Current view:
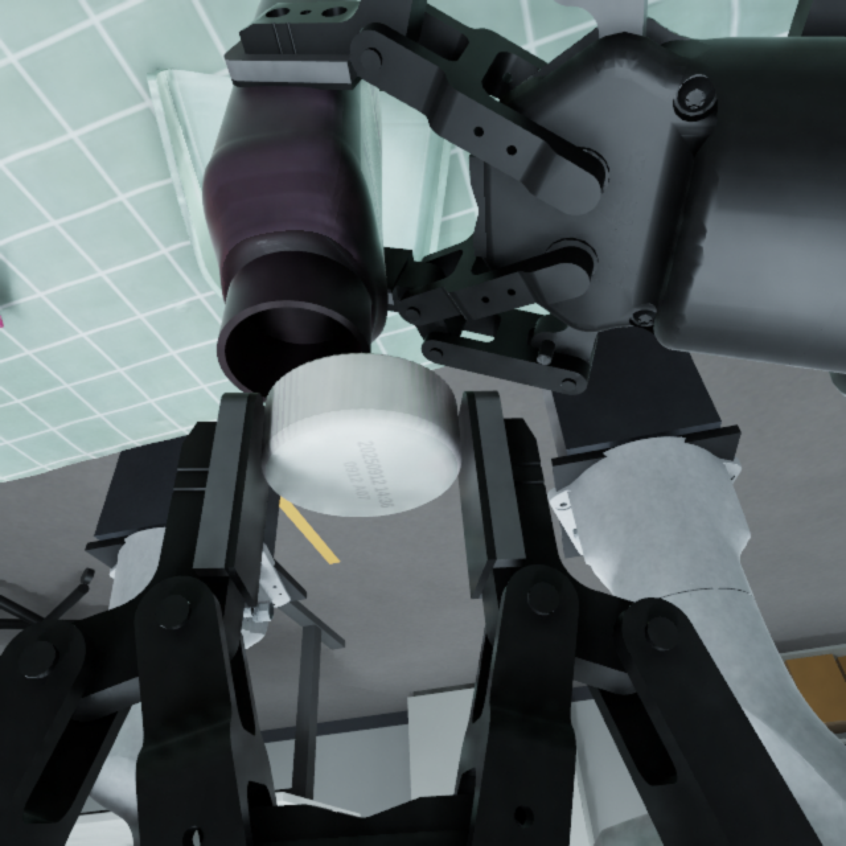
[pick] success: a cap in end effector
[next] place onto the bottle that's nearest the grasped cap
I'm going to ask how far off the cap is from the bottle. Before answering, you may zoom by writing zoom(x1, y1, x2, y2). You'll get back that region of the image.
zoom(130, 170, 550, 590)
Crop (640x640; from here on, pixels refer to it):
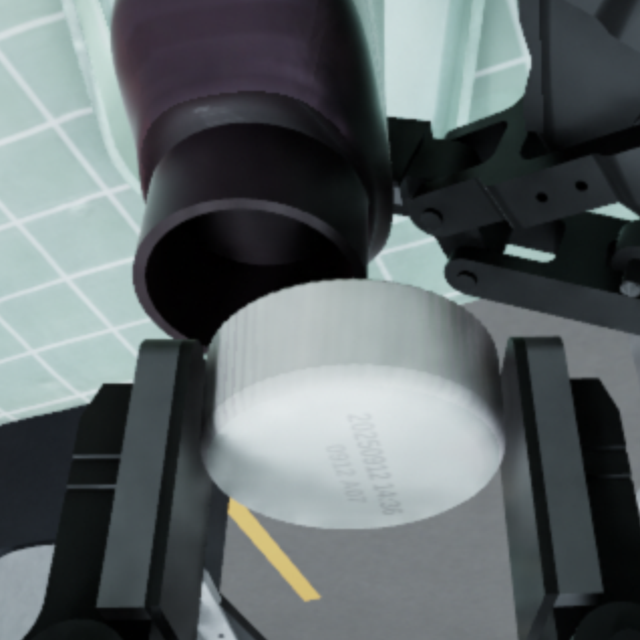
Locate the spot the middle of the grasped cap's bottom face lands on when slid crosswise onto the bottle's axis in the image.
(244, 362)
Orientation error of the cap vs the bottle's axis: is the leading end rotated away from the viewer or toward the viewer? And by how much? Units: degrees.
5° toward
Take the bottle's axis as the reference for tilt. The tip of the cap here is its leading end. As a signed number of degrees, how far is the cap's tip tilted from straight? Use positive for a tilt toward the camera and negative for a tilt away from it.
+5°
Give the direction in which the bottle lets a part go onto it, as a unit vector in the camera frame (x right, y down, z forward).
[-0.06, -0.78, 0.63]
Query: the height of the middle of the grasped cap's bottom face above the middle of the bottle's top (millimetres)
14.3
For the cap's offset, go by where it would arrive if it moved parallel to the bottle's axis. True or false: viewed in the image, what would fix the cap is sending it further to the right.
False
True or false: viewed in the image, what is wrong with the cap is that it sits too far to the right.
True
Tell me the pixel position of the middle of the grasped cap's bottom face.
(354, 370)
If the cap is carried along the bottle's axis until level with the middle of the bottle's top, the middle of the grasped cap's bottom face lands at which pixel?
(355, 299)
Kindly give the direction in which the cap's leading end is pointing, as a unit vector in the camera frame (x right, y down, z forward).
[-0.07, -0.83, 0.55]
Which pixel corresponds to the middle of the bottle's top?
(252, 290)
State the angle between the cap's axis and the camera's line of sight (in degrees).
55
